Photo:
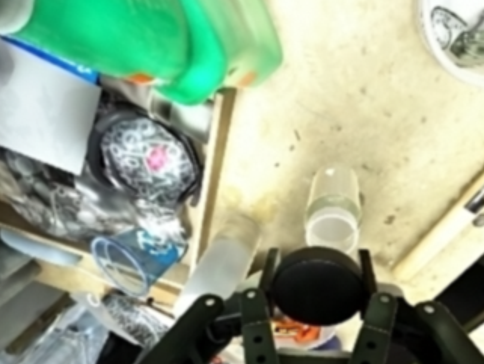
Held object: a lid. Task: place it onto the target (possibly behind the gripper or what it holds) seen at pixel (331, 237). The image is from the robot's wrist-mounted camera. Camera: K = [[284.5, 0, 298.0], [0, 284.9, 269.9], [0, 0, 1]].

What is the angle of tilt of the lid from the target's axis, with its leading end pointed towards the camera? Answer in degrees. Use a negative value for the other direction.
-0.6
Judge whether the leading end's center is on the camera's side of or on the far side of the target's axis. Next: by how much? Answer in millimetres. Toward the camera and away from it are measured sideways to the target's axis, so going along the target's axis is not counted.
camera's side, 13.6 mm
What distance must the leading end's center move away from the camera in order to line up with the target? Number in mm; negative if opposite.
13.6
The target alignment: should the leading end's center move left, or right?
right
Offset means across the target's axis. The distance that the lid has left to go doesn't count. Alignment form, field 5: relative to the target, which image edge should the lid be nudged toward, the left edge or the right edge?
Right edge
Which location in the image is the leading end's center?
[318, 282]
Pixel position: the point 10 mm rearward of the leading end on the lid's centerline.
[317, 295]
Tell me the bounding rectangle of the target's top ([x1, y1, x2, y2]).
[305, 214, 358, 258]
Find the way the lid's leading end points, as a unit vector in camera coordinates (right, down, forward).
[0.11, -0.63, 0.77]
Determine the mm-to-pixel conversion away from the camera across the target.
1.1
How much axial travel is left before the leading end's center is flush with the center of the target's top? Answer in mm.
67.8 mm
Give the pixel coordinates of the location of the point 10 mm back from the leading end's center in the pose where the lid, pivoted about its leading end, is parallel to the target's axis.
[317, 295]
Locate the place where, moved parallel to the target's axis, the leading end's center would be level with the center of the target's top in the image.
[324, 221]
